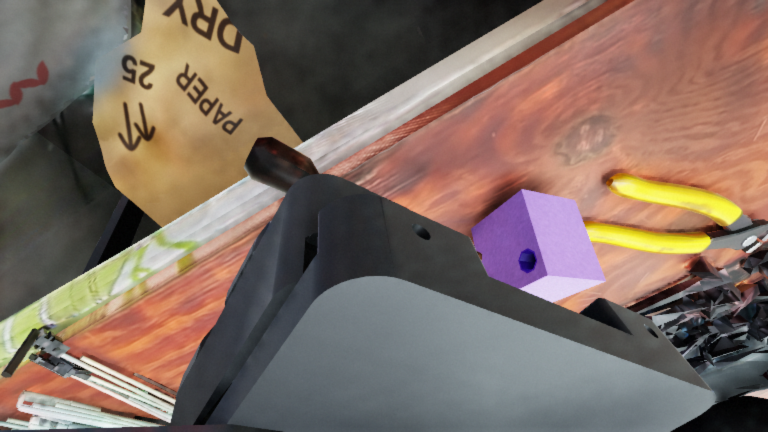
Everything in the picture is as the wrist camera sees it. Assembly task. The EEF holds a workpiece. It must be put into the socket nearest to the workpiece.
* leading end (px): [476, 260]
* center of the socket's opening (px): [527, 260]
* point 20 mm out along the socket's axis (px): [493, 256]
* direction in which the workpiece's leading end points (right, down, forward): [0.86, 0.41, 0.30]
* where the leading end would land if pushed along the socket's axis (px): [526, 265]
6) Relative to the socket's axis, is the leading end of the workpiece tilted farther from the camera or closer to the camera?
closer
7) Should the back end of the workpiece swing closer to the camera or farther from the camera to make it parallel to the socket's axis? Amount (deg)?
closer, 2.9 degrees
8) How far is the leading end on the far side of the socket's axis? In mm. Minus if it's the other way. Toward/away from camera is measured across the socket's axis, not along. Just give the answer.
0.5
